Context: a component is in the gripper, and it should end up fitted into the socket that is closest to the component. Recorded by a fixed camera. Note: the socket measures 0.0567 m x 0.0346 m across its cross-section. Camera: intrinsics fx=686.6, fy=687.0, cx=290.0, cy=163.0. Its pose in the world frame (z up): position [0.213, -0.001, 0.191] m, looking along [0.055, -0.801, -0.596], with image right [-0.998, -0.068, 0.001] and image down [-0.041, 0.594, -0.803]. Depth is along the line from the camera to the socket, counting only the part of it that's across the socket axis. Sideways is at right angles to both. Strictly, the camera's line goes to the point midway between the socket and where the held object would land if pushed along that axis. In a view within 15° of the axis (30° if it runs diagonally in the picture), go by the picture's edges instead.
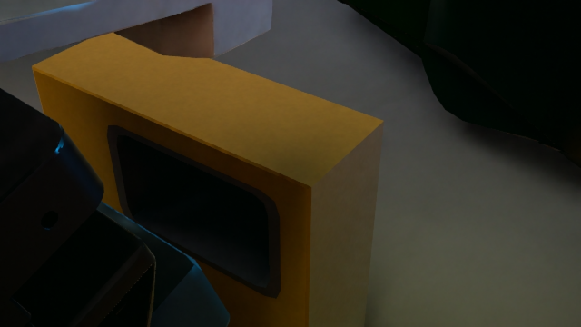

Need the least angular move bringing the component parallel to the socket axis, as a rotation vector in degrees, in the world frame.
[16, -10, 4]

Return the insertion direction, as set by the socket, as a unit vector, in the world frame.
[-0.52, -0.86, 0.00]

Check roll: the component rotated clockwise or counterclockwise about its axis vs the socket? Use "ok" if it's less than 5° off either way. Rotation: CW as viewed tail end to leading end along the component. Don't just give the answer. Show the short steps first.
Across its leading end, its midline runs from (93, 208) to (220, 289)
Matched to the socket, that would run from (91, 206) to (221, 292)
So it's rolled about 2° counterclockwise
Answer: ok

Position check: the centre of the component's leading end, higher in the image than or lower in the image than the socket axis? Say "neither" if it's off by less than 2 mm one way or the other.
neither

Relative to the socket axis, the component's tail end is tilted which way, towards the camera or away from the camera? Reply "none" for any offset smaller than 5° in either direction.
Away

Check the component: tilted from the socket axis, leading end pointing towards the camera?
Yes

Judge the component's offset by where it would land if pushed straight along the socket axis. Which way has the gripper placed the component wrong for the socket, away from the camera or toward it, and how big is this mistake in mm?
Toward the camera, 1.7 mm.

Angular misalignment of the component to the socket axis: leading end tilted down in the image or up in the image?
Up

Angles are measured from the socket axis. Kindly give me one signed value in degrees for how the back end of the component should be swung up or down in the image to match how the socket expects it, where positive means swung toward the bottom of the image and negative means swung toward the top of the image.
-9°

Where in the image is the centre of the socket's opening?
(190, 210)

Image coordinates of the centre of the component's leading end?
(152, 246)

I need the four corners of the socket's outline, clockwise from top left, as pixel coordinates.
(113, 129), (267, 200), (269, 293), (130, 218)

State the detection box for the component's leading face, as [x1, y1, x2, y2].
[69, 176, 237, 317]

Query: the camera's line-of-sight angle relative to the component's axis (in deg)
79°

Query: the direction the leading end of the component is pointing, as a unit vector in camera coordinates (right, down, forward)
[0.60, -0.69, 0.40]

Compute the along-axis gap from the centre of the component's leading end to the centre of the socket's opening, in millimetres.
17.8 mm

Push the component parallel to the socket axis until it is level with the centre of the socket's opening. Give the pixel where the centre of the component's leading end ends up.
(195, 211)
